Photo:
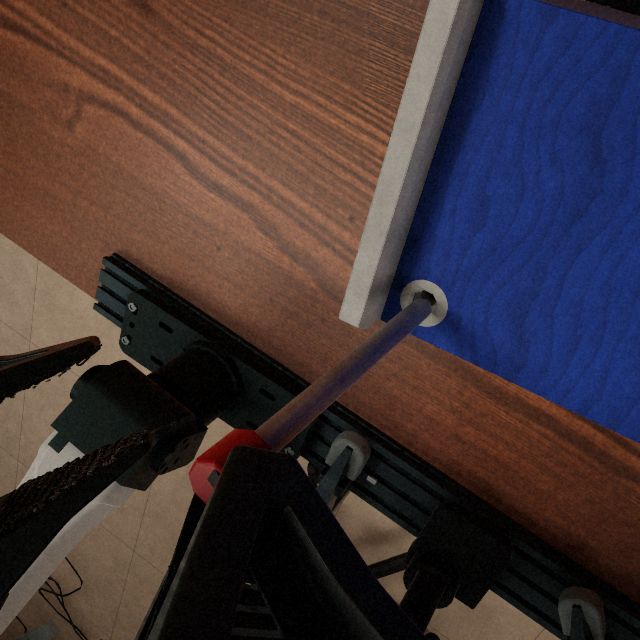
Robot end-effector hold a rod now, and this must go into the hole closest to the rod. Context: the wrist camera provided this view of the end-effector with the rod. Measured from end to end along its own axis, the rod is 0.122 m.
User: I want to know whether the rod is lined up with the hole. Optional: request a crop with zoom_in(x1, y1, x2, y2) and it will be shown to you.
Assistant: zoom_in(380, 260, 480, 360)
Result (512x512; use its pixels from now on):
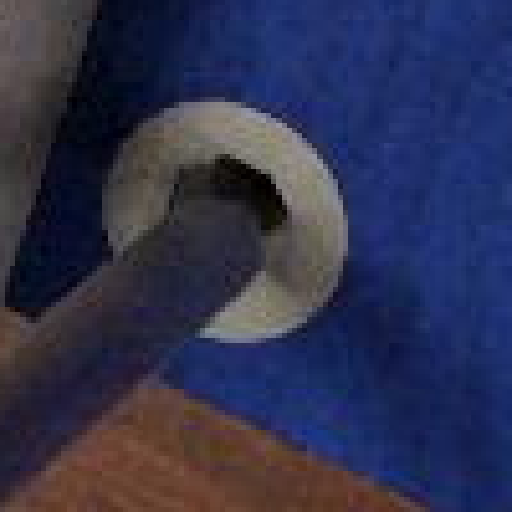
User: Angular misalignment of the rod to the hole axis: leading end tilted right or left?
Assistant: Right
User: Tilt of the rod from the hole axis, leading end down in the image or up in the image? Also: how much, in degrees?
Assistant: Down, 1°
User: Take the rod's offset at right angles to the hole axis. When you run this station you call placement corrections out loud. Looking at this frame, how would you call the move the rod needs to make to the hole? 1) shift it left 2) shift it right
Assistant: 1
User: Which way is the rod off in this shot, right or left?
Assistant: It's off to the right.
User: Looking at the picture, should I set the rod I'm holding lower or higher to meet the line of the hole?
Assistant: lower
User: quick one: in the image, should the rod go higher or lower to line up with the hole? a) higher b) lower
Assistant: b
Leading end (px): (239, 224)
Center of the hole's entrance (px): (223, 222)
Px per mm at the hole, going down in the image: 13.2
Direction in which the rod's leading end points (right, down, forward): [0.50, -0.34, 0.80]
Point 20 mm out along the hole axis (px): (116, 325)
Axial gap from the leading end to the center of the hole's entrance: 2.8 mm
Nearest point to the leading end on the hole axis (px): (208, 236)
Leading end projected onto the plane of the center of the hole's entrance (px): (253, 210)
